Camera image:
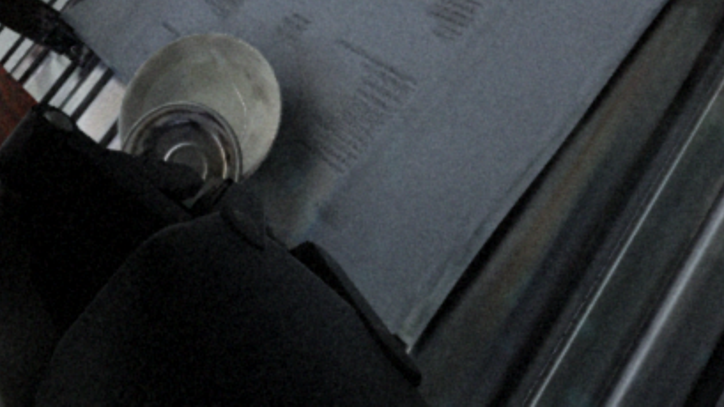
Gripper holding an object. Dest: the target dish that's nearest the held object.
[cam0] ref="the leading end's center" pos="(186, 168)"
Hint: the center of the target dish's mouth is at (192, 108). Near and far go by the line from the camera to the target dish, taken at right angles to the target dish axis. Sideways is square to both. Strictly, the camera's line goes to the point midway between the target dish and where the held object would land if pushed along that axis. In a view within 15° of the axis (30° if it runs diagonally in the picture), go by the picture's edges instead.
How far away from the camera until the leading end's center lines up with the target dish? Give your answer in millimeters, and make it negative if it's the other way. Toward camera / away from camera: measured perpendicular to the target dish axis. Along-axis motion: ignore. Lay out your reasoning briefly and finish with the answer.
Leading end at (186, 168), target dish at (192, 108)
Gap along the axis ≈ 4.2 mm
Pushed straight in, it lands at (190, 170)
Its miss has a component of 28.3 px closer to the camera
Scale that way ≈ 1.6 px/mm
Offset = 28.3 / 1.6 = 17.7 mm
Final answer: +17.7
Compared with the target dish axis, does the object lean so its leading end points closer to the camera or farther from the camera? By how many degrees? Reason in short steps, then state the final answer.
Leading end at (186, 168)
10 mm back along its center line: (179, 166)
If it were straight, that would be at (178, 165)
The difference has a component of 1.9 px closer to the camera
At about 1.79 px/mm, that's 1.9 / 1.79 = 1.1 mm
Its back end leans asin(1.1 / 10) = 6° that way, so its leading end points farther from the camera
Final answer: farther, 6 degrees
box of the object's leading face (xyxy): [145, 124, 230, 216]
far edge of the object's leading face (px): (152, 147)
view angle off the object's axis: 22 degrees
